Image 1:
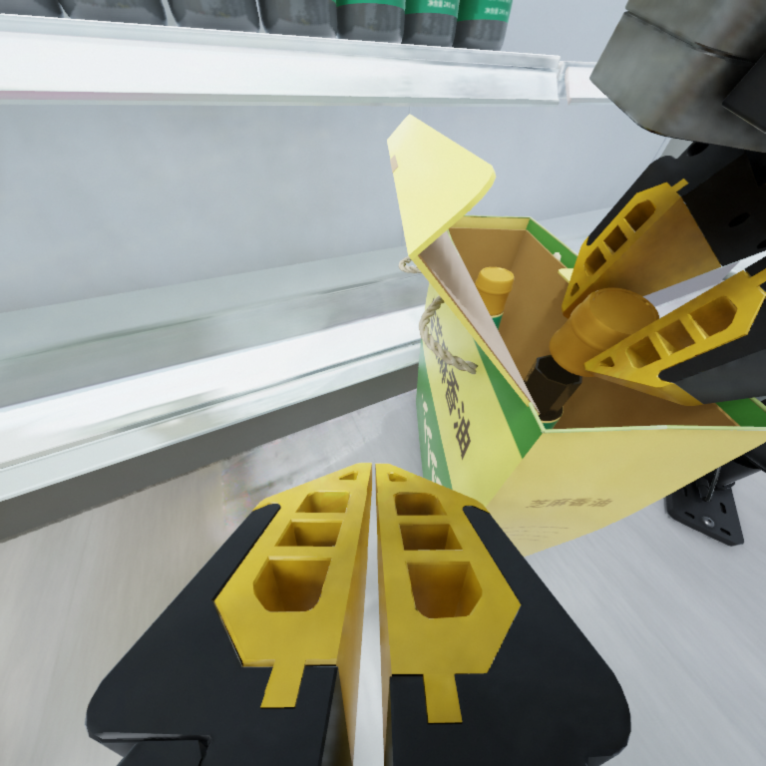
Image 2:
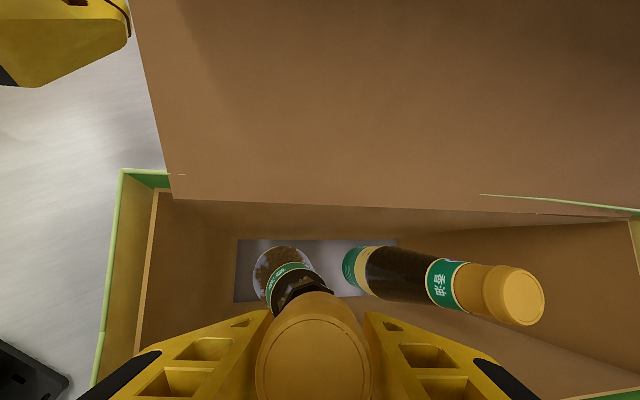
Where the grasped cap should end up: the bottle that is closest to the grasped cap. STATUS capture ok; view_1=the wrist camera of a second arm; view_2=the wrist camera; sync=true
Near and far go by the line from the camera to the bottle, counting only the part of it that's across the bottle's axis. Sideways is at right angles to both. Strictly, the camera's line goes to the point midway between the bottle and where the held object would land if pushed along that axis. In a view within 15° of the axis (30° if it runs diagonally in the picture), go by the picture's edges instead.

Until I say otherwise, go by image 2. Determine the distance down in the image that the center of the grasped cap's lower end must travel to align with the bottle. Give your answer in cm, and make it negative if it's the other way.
-0.49

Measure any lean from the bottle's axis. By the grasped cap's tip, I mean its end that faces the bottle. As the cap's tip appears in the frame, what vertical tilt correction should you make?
Tip tilted up

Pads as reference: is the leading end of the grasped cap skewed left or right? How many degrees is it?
0°

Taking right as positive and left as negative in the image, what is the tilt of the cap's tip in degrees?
14°

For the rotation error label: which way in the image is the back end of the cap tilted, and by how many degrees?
Left, 14°
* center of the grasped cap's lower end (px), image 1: [579, 351]
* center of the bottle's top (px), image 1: [558, 369]
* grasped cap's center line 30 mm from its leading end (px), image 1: [617, 315]
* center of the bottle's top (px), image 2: [310, 313]
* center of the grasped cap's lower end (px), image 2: [316, 335]
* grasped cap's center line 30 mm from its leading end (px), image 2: [314, 368]
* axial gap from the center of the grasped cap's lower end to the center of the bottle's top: 1.47 cm
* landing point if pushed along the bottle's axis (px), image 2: [309, 324]
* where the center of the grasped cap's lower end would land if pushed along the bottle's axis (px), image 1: [566, 369]
